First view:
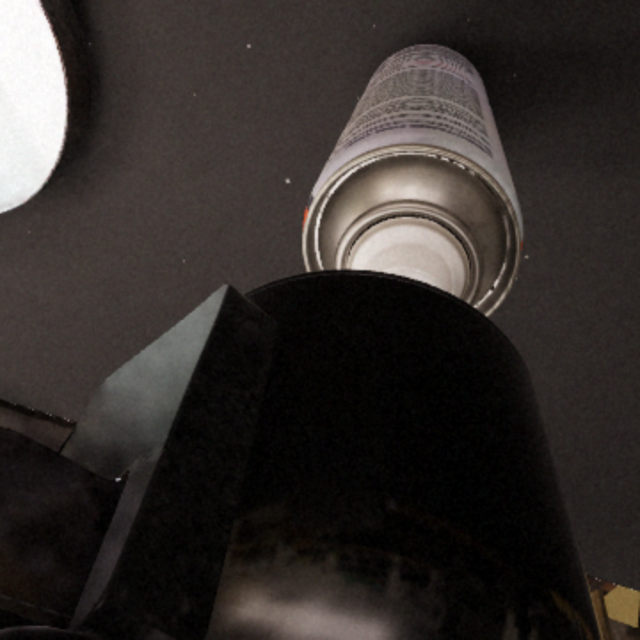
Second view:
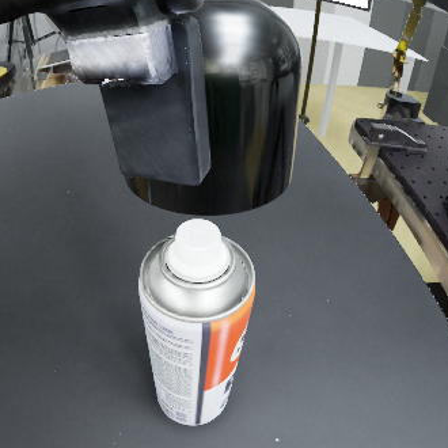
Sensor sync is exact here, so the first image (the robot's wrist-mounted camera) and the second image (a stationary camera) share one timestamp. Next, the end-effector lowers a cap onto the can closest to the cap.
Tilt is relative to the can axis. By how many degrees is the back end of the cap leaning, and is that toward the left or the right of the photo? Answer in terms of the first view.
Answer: 3°, toward the right.
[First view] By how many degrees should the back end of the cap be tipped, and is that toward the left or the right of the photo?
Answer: 3°, toward the left.
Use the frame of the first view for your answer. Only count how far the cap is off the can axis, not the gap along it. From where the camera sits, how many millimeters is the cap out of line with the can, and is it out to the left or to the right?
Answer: 5.5 mm, to the left
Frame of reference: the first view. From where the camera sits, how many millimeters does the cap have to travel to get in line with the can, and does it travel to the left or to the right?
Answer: 5.5 mm, to the right
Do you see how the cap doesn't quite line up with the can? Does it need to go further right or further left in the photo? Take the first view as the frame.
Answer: It needs to go further right.
